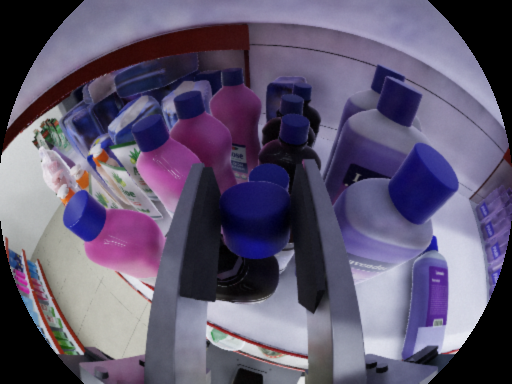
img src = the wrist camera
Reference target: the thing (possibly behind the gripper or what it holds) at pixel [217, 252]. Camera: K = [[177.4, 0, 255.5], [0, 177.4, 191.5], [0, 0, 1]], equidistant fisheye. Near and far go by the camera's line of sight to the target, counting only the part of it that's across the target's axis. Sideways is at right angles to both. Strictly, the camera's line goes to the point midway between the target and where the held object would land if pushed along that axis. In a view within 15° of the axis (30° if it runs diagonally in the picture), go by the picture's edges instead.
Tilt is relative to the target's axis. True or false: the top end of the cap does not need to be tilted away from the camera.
True

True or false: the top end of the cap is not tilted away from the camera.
False

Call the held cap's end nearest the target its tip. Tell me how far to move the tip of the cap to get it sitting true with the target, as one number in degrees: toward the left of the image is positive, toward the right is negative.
-7.4°

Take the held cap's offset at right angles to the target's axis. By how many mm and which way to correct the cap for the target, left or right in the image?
20.3 mm left

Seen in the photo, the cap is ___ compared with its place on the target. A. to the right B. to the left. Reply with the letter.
A
